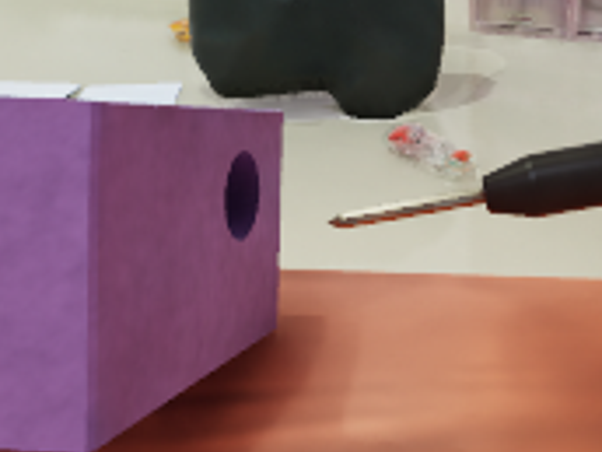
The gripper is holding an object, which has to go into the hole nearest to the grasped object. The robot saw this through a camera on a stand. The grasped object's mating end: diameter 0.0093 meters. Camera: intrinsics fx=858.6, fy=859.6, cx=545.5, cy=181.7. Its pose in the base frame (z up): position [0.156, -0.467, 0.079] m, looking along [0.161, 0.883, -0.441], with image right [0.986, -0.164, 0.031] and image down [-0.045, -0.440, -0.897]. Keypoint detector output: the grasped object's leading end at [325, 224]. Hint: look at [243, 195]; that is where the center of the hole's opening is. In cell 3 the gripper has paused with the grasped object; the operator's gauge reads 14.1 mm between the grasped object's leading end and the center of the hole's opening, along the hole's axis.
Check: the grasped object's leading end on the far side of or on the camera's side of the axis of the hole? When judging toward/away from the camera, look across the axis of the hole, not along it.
camera's side
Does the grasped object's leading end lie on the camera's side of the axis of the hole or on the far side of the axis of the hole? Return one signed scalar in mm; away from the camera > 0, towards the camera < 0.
-6
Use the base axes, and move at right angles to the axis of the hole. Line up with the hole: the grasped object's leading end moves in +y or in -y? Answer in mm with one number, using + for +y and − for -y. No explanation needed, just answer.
7
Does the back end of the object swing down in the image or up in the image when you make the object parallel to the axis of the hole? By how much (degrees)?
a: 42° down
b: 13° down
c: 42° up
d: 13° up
b
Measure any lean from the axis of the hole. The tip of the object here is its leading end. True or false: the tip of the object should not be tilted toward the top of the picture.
False
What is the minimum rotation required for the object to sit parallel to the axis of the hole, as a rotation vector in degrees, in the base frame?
[2, 8, -13]
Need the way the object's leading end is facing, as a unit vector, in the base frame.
[-0.99, -0.01, -0.14]
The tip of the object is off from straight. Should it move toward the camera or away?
away
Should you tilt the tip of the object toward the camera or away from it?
away
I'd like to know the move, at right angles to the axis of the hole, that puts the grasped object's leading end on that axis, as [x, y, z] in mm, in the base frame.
[1.5, 6.8, 0.1]
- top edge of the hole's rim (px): [246, 150]
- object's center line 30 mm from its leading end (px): [537, 185]
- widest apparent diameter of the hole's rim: 90 px
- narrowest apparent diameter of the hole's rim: 34 px
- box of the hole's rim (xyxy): [224, 150, 259, 240]
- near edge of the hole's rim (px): [224, 194]
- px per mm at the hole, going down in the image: 6.8
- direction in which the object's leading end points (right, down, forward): [-0.98, 0.18, -0.10]
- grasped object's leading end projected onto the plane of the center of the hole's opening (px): [224, 219]
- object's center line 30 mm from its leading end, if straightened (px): [541, 235]
